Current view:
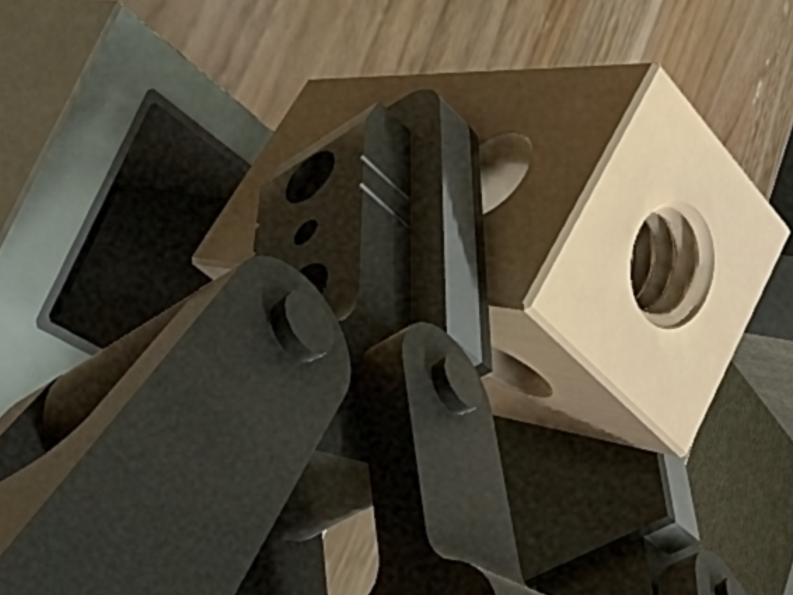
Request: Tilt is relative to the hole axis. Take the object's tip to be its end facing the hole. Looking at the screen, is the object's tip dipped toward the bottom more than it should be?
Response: Yes

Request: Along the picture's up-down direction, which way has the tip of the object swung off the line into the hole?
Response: Downward

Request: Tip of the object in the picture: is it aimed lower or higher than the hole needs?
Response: lower

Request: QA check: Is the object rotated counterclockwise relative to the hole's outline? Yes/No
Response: No

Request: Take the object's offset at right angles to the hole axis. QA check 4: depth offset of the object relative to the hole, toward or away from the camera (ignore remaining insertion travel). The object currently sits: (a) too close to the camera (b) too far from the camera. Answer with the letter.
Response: b

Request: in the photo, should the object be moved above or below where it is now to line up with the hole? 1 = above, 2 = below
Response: 2

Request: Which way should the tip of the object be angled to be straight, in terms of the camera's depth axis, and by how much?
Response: Toward the camera, 14°

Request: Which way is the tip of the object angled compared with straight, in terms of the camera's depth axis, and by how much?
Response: Away from the camera, 14°
